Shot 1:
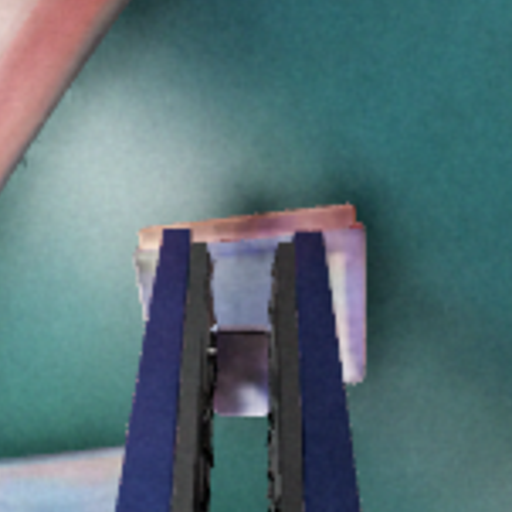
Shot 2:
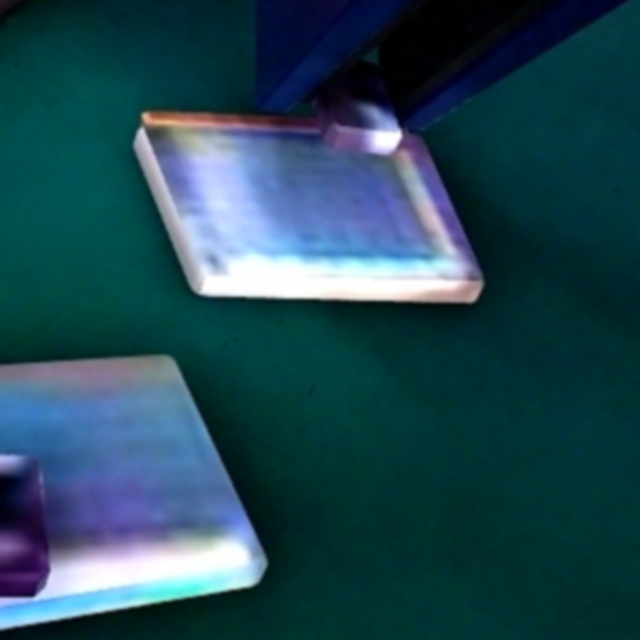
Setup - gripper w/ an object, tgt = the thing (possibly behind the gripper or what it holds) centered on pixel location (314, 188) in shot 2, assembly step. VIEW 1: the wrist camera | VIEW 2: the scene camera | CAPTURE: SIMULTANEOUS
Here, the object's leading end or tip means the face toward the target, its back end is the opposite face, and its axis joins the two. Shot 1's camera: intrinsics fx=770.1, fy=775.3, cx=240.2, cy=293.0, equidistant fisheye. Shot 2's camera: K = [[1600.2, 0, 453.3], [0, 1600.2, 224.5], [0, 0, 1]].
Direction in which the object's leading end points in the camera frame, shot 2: [-0.36, 0.72, 0.59]
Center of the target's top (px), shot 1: (253, 308)
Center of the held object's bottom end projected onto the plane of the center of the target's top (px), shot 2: (308, 212)
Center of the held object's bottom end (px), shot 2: (349, 112)
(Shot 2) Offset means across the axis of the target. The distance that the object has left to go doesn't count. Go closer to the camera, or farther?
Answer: Farther.
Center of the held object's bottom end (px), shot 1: (242, 368)
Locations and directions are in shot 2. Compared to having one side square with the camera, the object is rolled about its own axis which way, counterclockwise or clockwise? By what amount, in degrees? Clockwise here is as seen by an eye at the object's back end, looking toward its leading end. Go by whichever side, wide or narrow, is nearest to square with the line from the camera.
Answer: 25.2° counterclockwise
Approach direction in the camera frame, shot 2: [-0.35, 0.73, 0.59]
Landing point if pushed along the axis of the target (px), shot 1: (242, 333)
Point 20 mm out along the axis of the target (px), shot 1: (254, 351)
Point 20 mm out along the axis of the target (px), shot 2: (367, 57)
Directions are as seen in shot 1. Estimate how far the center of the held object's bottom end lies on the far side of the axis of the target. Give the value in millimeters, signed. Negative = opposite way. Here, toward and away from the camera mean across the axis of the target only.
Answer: 4
